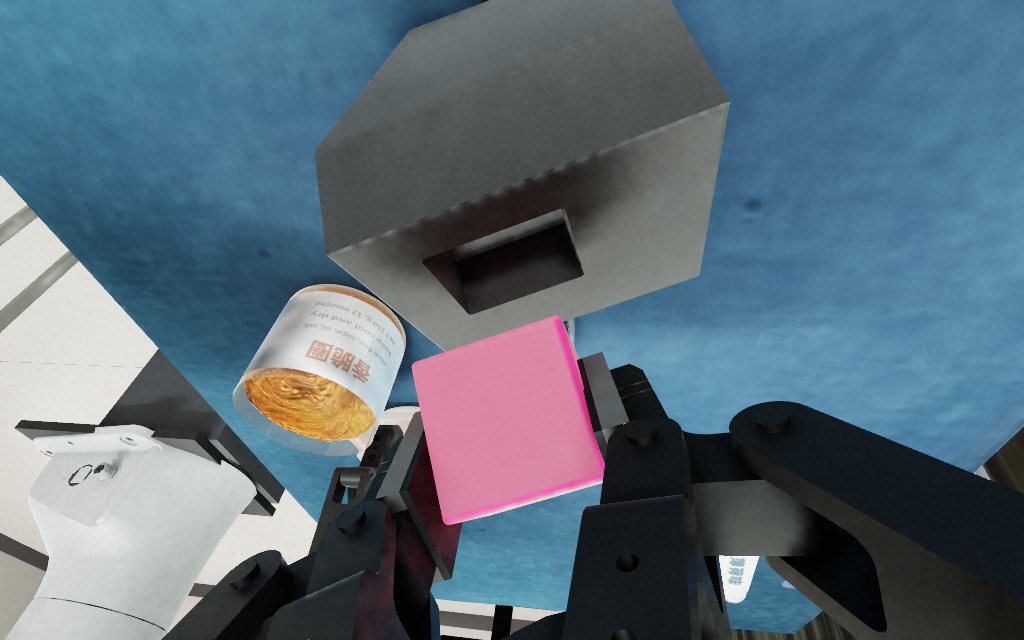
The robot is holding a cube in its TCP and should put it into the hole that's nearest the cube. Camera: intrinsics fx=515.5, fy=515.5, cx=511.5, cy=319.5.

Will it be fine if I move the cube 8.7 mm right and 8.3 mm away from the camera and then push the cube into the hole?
Not yet. Tilt the cube's tail end 4 degrees towards the camera, pivoting on its leading end. Then make that move, and slide it straight in.
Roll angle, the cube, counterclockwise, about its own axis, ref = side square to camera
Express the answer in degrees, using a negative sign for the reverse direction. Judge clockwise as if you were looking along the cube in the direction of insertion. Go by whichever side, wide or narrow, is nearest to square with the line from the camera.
10
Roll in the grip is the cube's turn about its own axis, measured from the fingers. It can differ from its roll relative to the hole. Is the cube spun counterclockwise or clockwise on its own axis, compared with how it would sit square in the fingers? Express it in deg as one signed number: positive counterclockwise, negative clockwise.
-1
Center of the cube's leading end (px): (501, 356)
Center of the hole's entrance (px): (510, 268)
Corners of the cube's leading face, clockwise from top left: (408, 362), (559, 312), (576, 351), (458, 388)
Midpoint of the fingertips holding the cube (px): (520, 426)
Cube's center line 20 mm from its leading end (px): (522, 432)
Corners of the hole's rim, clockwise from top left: (420, 260), (564, 207), (584, 275), (469, 315)
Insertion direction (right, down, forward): [-0.24, -0.88, 0.41]
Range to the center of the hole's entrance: 15.2 cm
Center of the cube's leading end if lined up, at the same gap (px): (536, 358)
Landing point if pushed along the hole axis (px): (477, 262)
